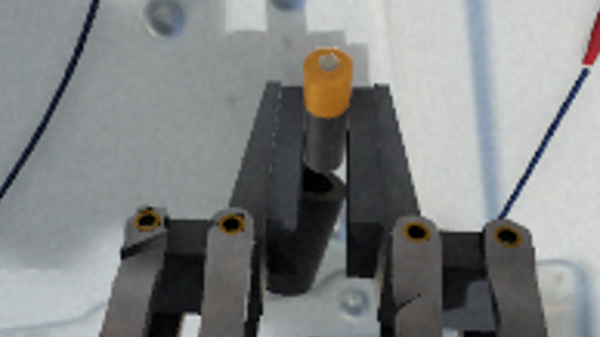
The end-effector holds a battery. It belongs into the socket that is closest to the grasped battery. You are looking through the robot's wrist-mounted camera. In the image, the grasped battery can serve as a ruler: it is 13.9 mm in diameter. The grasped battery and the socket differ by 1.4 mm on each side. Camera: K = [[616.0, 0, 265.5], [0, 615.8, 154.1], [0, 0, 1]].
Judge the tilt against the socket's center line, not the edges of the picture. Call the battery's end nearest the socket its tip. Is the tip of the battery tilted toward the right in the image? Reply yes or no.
yes
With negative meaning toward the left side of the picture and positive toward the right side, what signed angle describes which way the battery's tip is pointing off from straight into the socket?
+9°
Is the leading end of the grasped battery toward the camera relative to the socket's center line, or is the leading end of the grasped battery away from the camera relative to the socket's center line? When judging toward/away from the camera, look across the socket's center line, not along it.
Away
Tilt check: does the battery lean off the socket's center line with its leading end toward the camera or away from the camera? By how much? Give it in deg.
35° away
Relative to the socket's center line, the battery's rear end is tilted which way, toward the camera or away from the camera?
Toward
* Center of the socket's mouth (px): (309, 179)
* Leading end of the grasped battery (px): (324, 157)
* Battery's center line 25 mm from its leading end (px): (326, 115)
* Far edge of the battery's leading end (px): (327, 141)
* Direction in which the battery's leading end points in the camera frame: [0.06, 0.54, 0.84]
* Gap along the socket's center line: 4.6 mm
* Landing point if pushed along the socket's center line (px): (320, 168)
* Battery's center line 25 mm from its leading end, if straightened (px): (346, 92)
